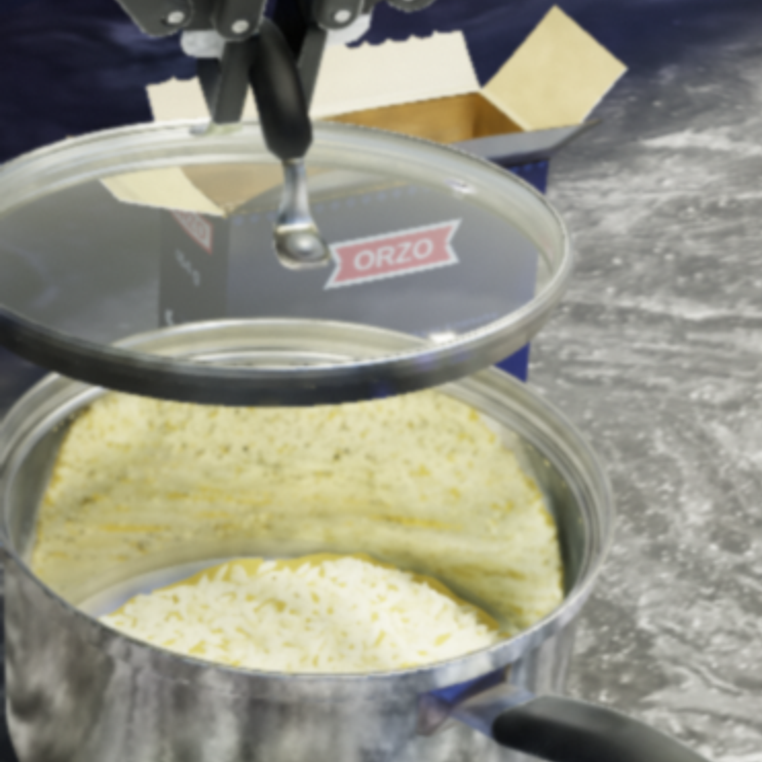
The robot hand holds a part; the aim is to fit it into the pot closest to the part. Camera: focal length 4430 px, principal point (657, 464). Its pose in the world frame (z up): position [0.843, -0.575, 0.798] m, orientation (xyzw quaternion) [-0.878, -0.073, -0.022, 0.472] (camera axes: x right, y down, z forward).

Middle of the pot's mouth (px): (301, 487)
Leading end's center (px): (258, 279)
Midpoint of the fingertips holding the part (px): (252, 94)
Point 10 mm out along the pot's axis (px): (303, 457)
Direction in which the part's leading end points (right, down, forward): [-0.06, 0.90, 0.44]
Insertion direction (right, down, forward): [-0.11, 0.83, 0.55]
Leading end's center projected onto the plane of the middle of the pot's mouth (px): (243, 499)
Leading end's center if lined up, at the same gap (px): (318, 268)
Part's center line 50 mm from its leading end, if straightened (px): (269, 117)
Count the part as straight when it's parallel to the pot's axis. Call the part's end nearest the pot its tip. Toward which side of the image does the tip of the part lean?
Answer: Right
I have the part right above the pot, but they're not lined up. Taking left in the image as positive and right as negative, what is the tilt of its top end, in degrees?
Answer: 3°
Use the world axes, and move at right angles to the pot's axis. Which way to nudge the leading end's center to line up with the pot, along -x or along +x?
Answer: +x
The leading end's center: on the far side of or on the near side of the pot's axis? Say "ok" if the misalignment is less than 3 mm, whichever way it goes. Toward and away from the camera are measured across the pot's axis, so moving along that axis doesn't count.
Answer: Near side
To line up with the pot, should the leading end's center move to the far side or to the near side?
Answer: Far side
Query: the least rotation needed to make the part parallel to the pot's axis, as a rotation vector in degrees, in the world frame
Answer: [7, 4, 0]
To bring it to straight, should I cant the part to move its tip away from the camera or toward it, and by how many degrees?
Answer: Tip away from the camera, 8°
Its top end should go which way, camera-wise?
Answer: Toward the camera.
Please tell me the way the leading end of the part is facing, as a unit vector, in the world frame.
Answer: [0.06, -0.13, -0.99]
